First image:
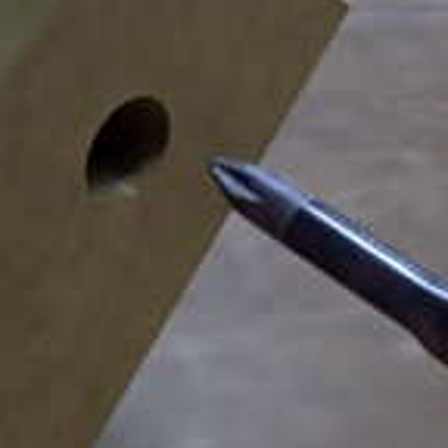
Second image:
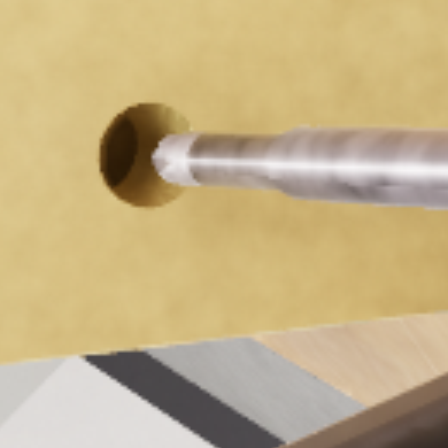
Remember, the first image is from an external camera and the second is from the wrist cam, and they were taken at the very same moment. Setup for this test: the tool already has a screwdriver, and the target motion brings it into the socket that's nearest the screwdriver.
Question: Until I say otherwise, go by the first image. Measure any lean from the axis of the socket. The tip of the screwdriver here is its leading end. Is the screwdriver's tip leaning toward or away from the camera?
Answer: It's leaning toward the camera.
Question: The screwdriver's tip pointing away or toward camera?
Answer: toward
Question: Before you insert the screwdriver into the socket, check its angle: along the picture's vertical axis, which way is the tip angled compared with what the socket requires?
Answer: Up
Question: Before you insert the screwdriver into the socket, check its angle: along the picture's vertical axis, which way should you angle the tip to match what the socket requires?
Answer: Down
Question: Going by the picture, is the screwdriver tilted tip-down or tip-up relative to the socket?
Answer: tip-up
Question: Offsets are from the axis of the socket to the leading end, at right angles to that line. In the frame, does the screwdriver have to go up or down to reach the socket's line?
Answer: It has to go down in the frame.
